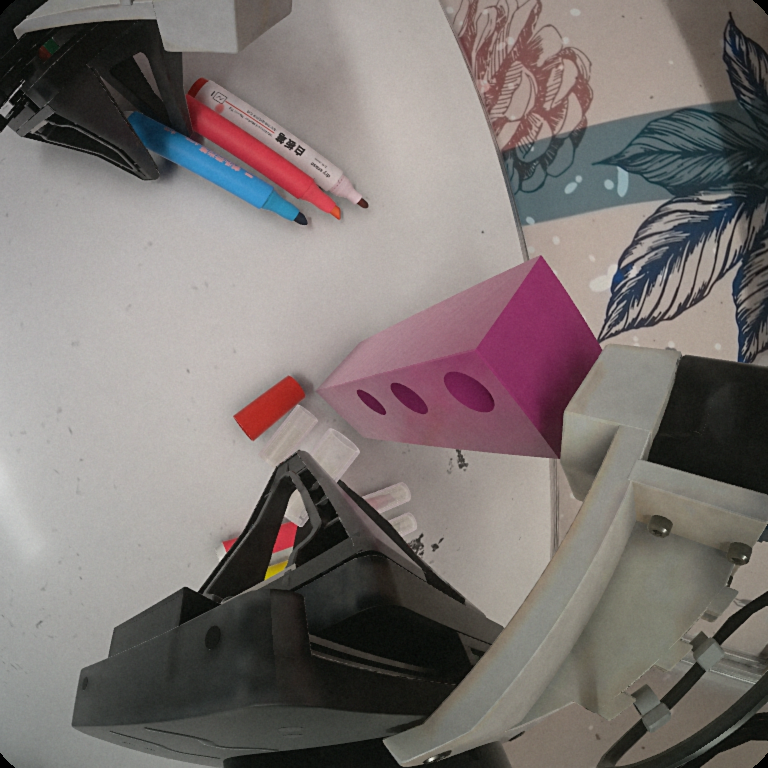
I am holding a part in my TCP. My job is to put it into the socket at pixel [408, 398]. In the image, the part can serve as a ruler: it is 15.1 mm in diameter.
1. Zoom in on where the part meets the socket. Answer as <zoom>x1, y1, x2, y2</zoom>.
<zoom>270, 370, 500, 600</zoom>
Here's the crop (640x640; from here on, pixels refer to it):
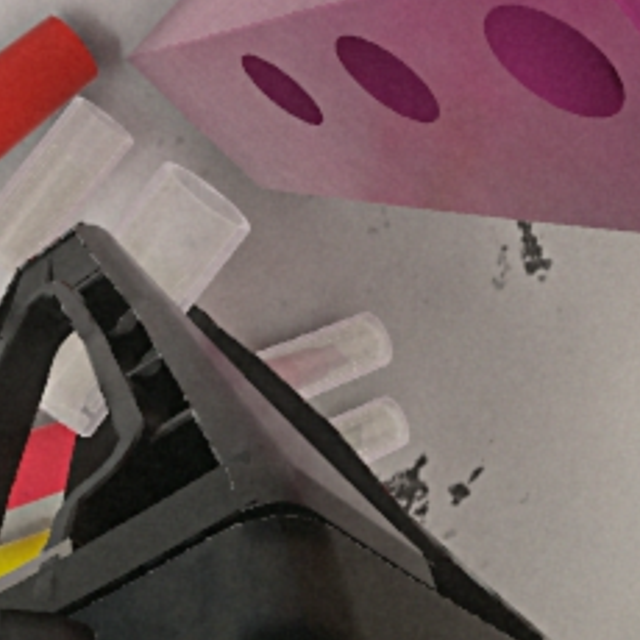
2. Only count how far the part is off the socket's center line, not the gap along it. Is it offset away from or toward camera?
Away
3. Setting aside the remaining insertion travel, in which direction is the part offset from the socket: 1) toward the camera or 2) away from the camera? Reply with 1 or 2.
2
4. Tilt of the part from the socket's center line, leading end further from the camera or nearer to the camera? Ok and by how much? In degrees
Further, 0.9°
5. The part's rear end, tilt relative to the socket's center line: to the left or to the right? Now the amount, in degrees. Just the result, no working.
Right, 1.7°
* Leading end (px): (207, 196)
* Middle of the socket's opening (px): (386, 80)
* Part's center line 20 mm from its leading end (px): (117, 309)
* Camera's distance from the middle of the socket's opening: 13.1 cm
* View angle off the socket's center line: 68.9°
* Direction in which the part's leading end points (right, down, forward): [0.58, -0.73, 0.36]
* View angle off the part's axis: 79.4°
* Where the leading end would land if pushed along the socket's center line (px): (309, 73)
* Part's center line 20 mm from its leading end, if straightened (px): (114, 307)
